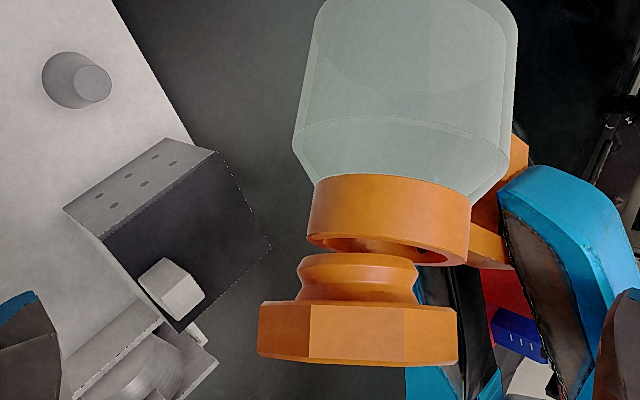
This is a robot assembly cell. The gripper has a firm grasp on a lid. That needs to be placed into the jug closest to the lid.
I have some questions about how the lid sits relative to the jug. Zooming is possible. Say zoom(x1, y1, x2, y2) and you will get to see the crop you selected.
zoom(180, 90, 490, 400)
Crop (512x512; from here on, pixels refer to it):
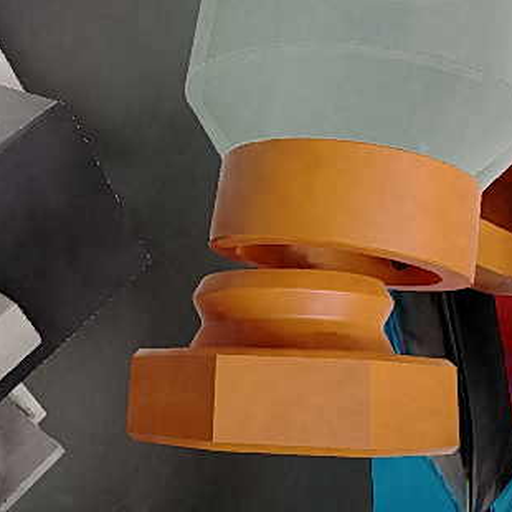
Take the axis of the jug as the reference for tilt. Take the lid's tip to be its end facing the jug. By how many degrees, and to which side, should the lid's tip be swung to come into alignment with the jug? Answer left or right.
7 degrees, right
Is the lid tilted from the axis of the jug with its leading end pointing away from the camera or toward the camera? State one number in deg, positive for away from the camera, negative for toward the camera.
+1
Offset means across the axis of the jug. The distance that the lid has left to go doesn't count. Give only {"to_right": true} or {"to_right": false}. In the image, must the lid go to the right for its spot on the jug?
{"to_right": true}
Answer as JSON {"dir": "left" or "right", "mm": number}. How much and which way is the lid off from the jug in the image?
{"dir": "left", "mm": 6.3}
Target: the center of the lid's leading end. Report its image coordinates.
[292, 283]
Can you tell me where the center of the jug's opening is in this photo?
[336, 266]
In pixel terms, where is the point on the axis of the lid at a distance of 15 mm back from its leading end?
[290, 385]
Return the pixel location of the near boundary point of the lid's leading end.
[291, 267]
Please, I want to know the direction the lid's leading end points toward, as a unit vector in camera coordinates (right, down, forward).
[0.04, -0.96, 0.27]
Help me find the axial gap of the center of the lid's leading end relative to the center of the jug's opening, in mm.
3.6
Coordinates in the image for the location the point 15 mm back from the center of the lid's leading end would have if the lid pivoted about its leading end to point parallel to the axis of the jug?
[277, 384]
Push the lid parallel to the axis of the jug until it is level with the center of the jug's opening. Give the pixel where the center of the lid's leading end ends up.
[295, 259]
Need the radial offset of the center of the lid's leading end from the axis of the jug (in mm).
6.4
